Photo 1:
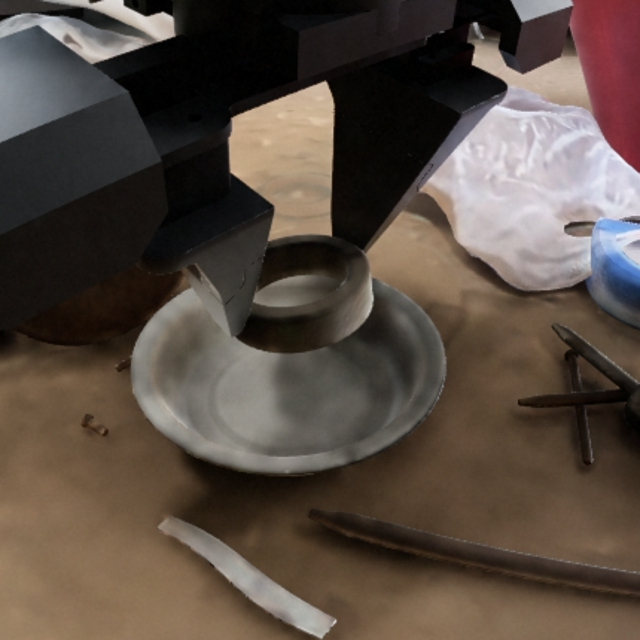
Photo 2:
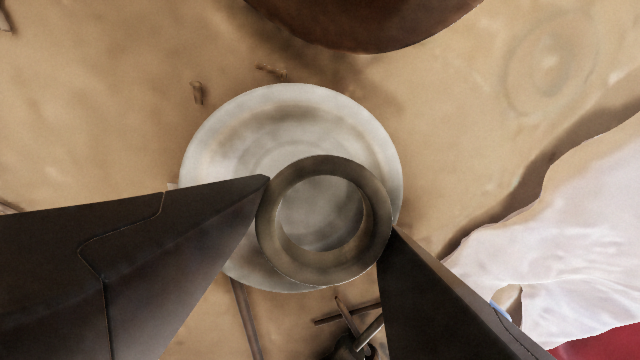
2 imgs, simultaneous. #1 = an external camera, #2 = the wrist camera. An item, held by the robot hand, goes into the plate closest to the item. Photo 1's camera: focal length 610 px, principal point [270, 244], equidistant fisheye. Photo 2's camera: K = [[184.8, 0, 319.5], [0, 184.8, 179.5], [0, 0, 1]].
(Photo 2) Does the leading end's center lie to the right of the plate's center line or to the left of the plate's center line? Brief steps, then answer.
Leading end at [322, 212], plate at [299, 204]
Gap along the axis ≈ 10.3 mm
Pushed straight in, it lands at [319, 203]
Its miss has a component of 20.2 px to the right
Scale that way ≈ 2.11 px/mm
Offset = 20.2 / 2.11 = 9.6 mm
Answer: right

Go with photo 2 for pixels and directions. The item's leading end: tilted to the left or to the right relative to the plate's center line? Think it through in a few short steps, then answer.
Leading end at [322, 212]
10 mm back along its center line: [324, 221]
If it were straight, that would be at [325, 224]
The difference has a component of 1.1 px to the left
At about 2.67 px/mm, that's 1.1 / 2.67 = 0.4 mm
Its rear end leans asin(0.4 / 10) = 2° that way, so its leading end points to the right
Answer: right

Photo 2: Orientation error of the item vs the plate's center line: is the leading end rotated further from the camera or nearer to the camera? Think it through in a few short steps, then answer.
If it were straight, the item would be seen about 27° from end-on
It's seen about 20° from end-on
Its rear end leans 27 - 20 = 7° nearer to the camera, so its leading end points further from the camera
Answer: further

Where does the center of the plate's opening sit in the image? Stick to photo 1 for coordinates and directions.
[287, 347]

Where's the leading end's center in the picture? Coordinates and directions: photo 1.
[299, 306]

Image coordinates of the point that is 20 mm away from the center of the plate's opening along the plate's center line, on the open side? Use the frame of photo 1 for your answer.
[285, 297]

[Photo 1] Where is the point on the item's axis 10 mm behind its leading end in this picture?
[294, 281]

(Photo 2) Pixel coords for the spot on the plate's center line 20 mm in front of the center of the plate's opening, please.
[300, 225]

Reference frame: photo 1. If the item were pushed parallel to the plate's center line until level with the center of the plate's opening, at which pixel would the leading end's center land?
[299, 330]
